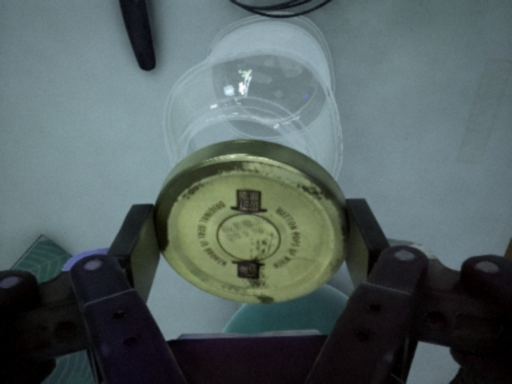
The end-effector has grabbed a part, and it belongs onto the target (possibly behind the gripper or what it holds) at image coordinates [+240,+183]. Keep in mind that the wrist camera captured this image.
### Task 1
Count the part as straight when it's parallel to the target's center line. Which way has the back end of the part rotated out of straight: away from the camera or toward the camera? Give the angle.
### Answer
Away from the camera, 8°
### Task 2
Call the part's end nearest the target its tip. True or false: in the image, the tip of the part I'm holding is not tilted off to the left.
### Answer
False
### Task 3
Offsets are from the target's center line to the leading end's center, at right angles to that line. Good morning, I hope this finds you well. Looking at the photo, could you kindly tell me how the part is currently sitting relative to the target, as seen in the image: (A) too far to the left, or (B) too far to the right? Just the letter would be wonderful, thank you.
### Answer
B
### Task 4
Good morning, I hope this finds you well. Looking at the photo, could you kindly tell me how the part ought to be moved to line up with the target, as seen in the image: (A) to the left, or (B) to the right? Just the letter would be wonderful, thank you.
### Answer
A
